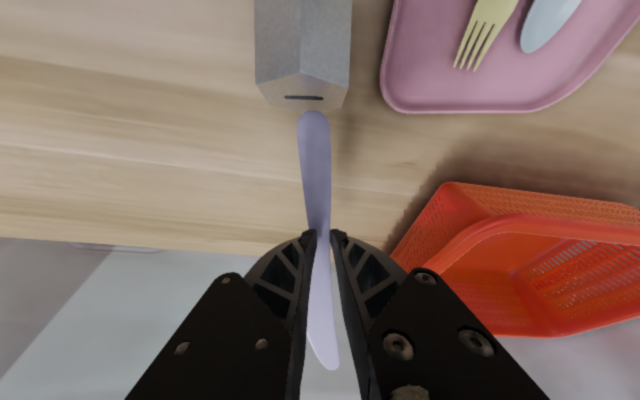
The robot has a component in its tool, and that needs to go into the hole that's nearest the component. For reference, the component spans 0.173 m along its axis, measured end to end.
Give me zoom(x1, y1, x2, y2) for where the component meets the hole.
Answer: zoom(240, 70, 430, 260)
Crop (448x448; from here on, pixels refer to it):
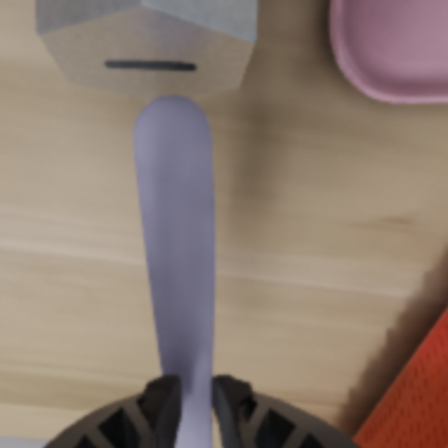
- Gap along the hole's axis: 6.2 mm
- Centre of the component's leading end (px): (171, 96)
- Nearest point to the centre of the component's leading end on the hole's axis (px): (150, 92)
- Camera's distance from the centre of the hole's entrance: 12.1 cm
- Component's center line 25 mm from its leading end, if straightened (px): (169, 200)
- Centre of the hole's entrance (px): (150, 65)
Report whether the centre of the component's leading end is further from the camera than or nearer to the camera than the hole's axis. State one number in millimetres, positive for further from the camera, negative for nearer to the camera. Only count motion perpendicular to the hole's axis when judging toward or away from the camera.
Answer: 1.6
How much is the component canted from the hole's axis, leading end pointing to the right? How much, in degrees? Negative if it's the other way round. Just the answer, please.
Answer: -4
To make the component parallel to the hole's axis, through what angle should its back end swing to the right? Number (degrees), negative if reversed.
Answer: -4
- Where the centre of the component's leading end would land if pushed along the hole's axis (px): (172, 69)
